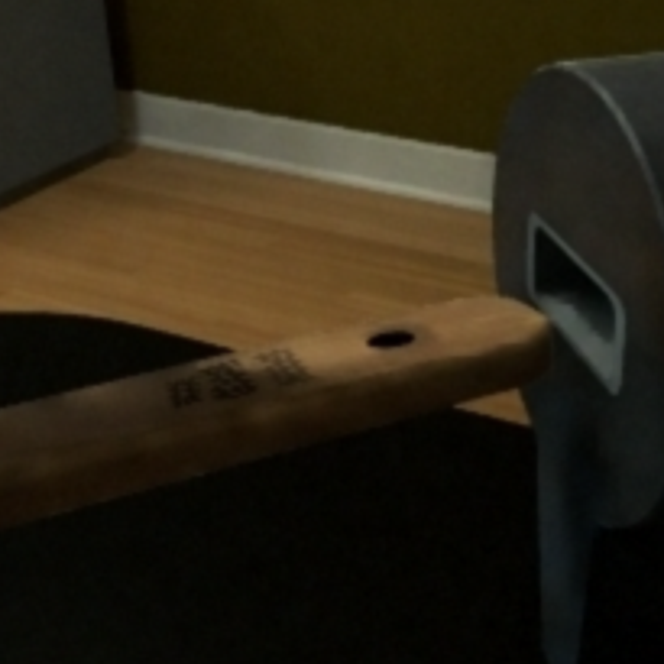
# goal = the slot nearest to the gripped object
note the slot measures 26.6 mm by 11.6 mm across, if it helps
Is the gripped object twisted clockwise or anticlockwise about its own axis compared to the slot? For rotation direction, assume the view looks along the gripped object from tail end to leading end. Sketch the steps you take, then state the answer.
Across its leading end, its midline runs from [537, 305] to [541, 351]
Matched to the slot, that would run from [539, 307] to [538, 349]
So it's rolled about 12° anticlockwise
Answer: Anticlockwise
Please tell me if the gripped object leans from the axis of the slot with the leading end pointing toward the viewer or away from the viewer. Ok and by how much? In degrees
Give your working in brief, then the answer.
If it were straight, the gripped object would be seen about 70° from end-on
It's seen about 65° from end-on
Its tail end leans 70 - 65 = 5° toward the viewer, so its leading end points away from the viewer
Answer: 5° away
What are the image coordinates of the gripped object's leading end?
[539, 328]
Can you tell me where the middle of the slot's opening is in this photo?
[571, 298]
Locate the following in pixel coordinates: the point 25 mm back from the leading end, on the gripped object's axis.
[363, 370]
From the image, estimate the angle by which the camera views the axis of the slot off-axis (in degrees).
68
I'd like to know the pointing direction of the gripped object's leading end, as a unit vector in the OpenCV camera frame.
[0.90, -0.18, 0.39]
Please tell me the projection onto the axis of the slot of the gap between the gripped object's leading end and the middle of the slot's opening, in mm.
4.3
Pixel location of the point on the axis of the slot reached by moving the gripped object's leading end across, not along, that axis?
[541, 303]
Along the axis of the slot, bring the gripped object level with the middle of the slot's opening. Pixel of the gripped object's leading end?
[569, 323]
